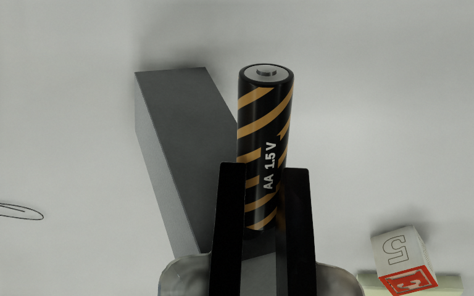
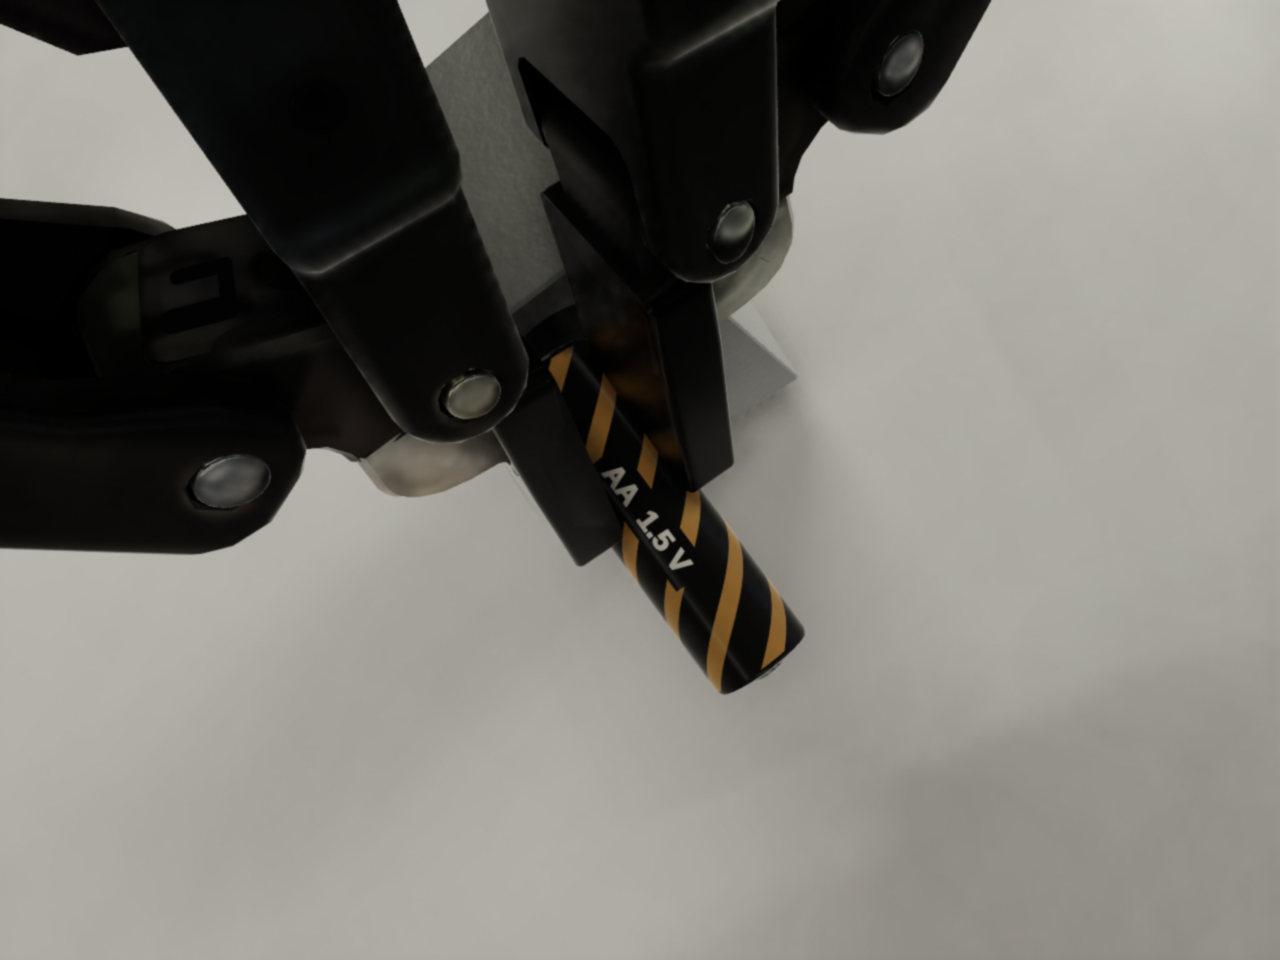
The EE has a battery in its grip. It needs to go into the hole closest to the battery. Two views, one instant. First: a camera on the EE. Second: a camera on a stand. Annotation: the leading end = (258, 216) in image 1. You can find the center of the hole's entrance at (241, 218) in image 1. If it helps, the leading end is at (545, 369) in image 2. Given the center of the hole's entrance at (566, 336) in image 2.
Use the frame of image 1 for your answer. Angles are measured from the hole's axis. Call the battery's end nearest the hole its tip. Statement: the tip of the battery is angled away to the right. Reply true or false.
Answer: true

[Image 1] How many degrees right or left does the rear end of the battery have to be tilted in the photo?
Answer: 11° right.

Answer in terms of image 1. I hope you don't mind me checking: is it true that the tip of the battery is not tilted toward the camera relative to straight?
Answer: No

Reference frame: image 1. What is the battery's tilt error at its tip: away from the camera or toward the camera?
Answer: The tip is off by 8° toward the camera.

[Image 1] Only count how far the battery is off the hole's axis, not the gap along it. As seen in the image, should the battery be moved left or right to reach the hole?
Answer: Left

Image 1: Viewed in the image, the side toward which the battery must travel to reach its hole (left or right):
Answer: Left

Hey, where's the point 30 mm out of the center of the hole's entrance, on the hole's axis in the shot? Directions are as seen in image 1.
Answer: (260, 153)

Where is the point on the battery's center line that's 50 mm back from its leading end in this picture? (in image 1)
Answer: (266, 67)

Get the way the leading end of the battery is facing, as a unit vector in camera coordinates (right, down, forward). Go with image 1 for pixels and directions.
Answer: [-0.01, 0.84, 0.55]

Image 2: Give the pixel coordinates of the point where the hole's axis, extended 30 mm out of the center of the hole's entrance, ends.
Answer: (672, 525)

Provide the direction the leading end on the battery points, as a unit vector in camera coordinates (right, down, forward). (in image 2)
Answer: [-0.60, -0.80, 0.06]

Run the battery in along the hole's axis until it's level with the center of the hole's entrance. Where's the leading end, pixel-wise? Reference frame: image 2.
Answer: (535, 350)

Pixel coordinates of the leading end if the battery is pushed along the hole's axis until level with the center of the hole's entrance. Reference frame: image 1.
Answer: (256, 221)
